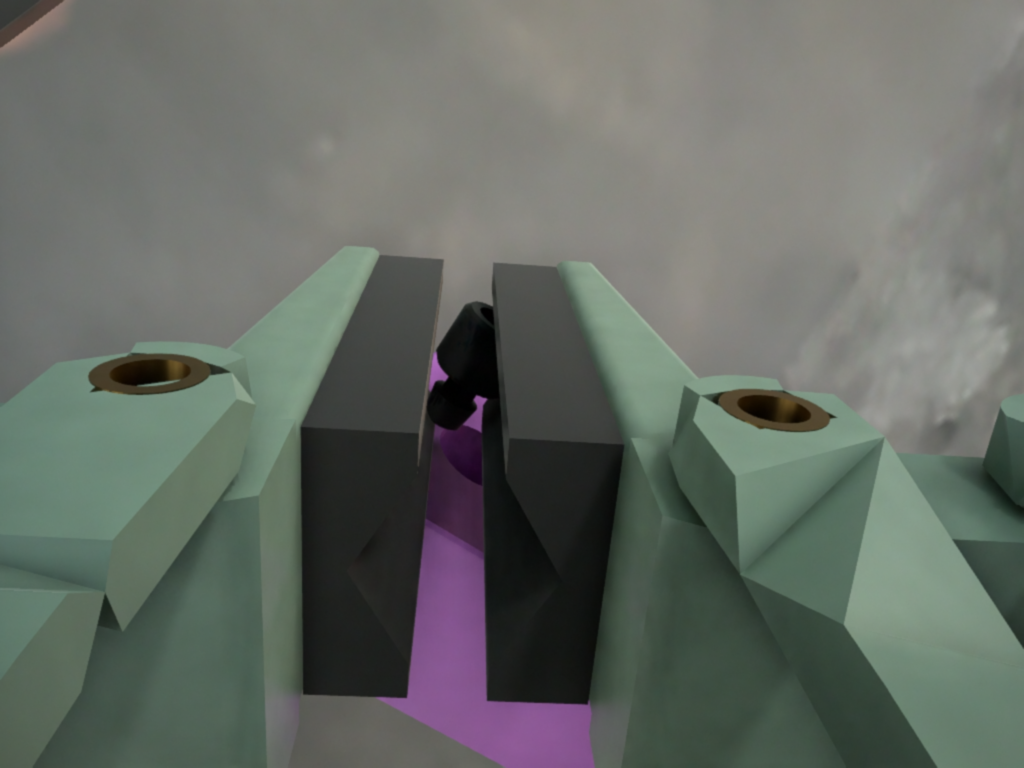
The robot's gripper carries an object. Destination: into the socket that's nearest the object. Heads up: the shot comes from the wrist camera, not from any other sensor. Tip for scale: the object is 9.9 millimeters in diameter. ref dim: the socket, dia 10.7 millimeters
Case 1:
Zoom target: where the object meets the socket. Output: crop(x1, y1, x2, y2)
crop(280, 280, 560, 560)
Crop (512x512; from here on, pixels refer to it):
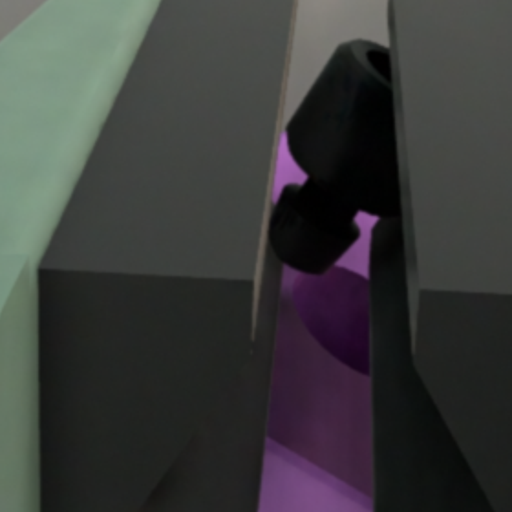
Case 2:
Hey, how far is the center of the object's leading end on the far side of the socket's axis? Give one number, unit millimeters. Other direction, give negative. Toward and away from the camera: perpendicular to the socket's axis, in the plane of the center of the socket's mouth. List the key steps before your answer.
Leading end at [292, 255], socket at [358, 321]
Gap along the axis ≈ 3.3 mm
Pushed straight in, it lands at [267, 288]
Its miss has a component of 31.6 px closer to the camera
Scale that way ≈ 8.02 px/mm
Offset = 31.6 / 8.02 = 3.9 mm
=> -3.9
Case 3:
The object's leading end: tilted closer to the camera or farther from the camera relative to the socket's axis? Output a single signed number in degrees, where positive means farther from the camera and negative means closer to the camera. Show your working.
Leading end at [292, 255]
10 mm back along its center line: [373, 134]
If it were straight, that would be at [375, 147]
The difference has a component of 11.3 px farther from the camera
At about 7.11 px/mm, that's 11.3 / 7.11 = 1.6 mm
Its back end leans asin(1.6 / 10) = 9° that way, so its leading end points closer to the camera
=> -9
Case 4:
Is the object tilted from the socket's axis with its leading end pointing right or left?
Right
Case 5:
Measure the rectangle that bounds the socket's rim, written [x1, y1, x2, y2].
[292, 263, 423, 381]
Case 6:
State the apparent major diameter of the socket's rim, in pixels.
156
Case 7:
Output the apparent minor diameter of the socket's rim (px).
83
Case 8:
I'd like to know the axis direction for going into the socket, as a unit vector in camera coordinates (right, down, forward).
[-0.56, 0.69, 0.45]
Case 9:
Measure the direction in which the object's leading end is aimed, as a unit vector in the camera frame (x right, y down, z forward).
[-0.54, 0.78, 0.30]
